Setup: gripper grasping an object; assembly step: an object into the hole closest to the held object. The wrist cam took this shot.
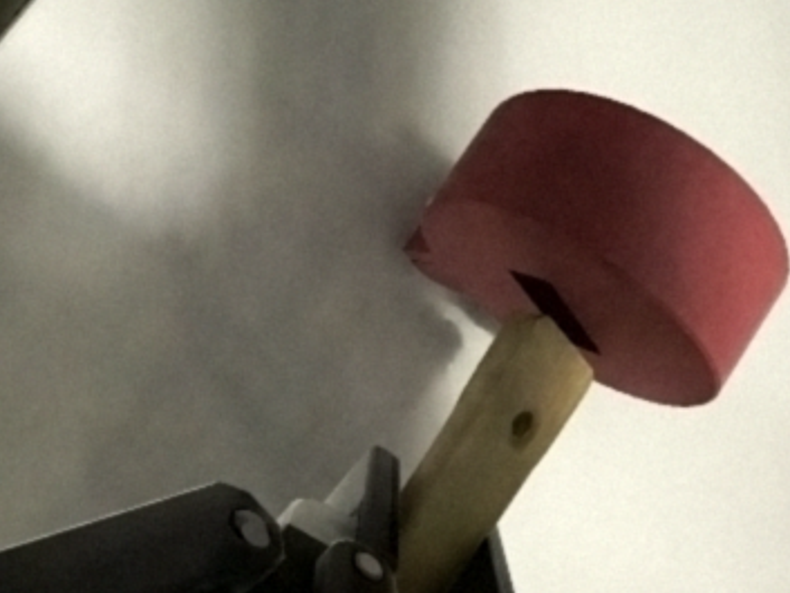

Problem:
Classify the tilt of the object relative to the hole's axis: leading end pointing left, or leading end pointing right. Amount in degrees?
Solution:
left, 1 degree

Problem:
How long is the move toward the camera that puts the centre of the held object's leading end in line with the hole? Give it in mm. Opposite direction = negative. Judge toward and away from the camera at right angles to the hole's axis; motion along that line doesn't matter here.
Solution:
-2
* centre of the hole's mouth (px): (557, 314)
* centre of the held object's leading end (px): (559, 339)
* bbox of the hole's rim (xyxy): [506, 268, 603, 356]
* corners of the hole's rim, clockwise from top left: (506, 268), (549, 281), (603, 356), (564, 342)
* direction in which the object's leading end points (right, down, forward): [0.54, -0.83, 0.11]
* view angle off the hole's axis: 73 degrees
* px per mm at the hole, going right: 4.8
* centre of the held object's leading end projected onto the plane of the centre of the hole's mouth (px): (572, 320)
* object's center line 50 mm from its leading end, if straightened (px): (422, 547)
